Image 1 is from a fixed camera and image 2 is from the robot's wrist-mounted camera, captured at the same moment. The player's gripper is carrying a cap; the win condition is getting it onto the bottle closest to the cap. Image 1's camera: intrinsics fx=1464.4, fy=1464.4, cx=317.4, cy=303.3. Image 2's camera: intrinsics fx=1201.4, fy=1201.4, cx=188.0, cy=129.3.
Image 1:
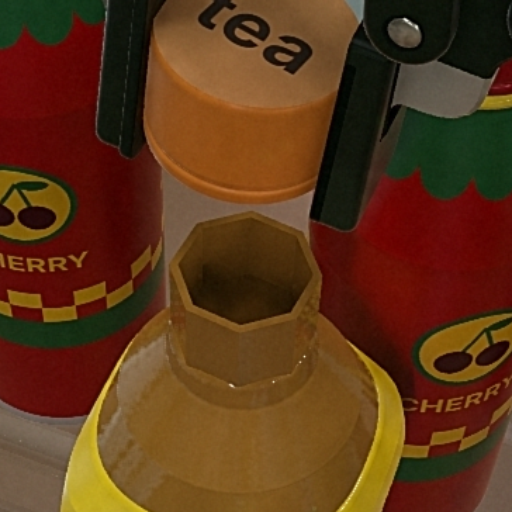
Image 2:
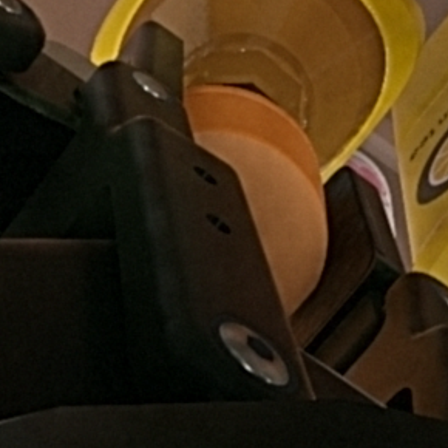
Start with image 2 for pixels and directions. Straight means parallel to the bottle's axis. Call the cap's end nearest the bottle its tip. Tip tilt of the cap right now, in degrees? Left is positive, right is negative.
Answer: +4.2°
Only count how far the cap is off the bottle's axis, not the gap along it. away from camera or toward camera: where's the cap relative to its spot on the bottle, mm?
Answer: toward camera, 3.6 mm
